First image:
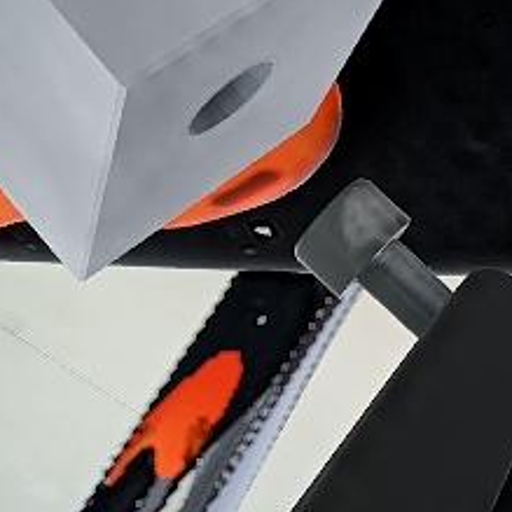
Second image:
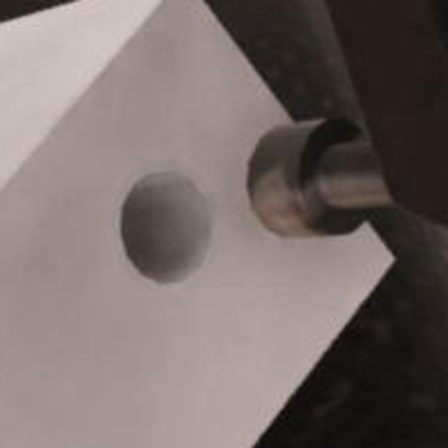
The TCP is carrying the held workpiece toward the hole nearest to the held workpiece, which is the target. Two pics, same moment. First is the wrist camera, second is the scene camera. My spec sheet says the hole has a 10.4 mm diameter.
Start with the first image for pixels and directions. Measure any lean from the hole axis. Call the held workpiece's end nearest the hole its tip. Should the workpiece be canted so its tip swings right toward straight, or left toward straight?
Right

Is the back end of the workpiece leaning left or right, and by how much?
Right, 7°

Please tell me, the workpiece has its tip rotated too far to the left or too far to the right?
Too far to the left.

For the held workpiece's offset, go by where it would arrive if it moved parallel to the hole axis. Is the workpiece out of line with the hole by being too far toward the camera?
Yes

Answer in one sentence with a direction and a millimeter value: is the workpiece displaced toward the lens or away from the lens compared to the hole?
It is displaced 2.8 mm toward the lens.
